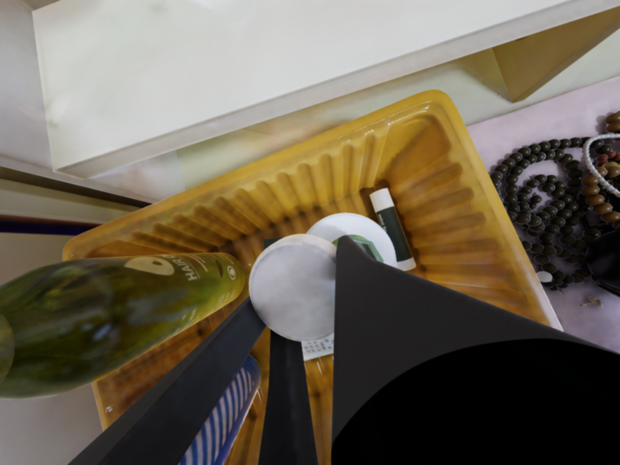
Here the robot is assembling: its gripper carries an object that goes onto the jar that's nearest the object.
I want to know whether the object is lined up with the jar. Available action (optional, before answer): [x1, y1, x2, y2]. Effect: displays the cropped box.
[210, 160, 450, 400]
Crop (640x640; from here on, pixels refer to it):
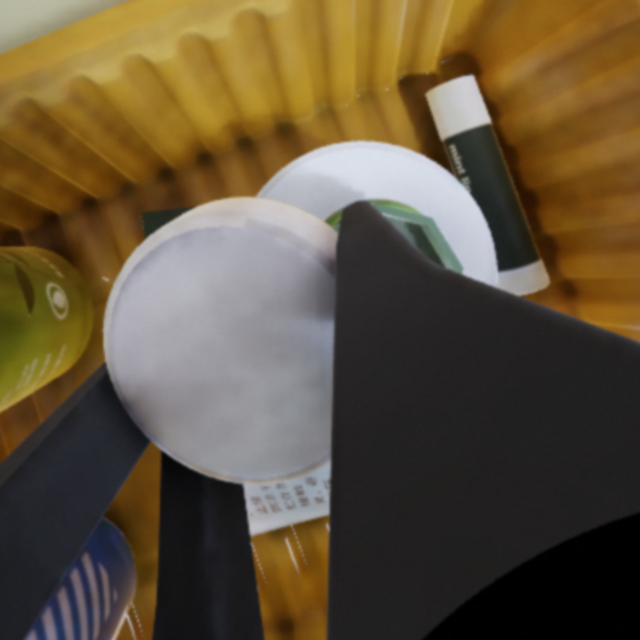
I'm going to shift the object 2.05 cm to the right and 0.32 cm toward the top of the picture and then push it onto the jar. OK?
Not yet. Tilt the object's back end 7.8° to the right and 12.9° toward the top of the picture, pivoting on its leading end. Then make that move, and slide it straight on.
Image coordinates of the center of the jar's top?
(387, 278)
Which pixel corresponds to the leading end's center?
(253, 322)
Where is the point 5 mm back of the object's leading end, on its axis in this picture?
(242, 338)
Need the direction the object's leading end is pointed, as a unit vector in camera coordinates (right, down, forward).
[0.22, -0.15, 0.97]
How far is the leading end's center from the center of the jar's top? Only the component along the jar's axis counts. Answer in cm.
Unclear when looking along the axis: about 2.30 to 3.40 cm. A side view would help.
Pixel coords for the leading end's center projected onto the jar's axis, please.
(420, 297)
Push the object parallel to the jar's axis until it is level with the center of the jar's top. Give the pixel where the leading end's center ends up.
(270, 295)
